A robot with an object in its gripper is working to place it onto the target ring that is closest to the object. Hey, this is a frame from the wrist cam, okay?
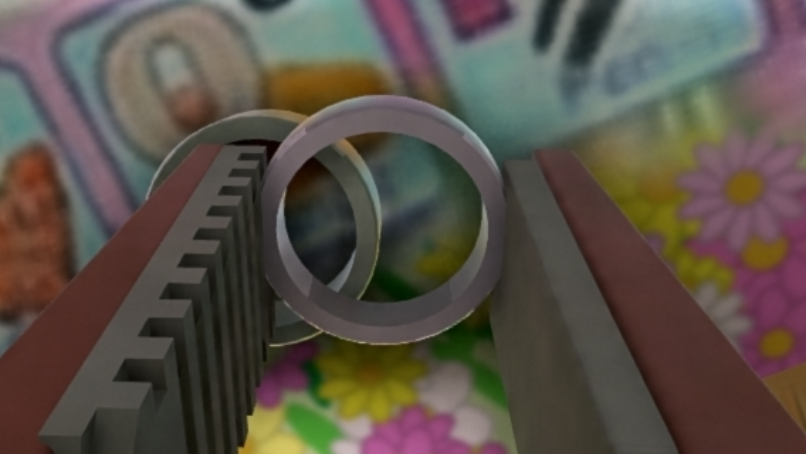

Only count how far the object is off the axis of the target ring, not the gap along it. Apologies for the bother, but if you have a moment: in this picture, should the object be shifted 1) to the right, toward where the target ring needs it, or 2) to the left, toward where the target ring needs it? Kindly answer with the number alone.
2

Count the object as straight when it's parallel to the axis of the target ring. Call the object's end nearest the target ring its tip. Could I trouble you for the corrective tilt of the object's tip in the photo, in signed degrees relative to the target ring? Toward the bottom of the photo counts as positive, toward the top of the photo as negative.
+9°

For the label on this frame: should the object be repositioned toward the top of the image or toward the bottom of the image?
Bottom

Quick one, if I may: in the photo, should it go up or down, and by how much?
Down, 2.7 mm
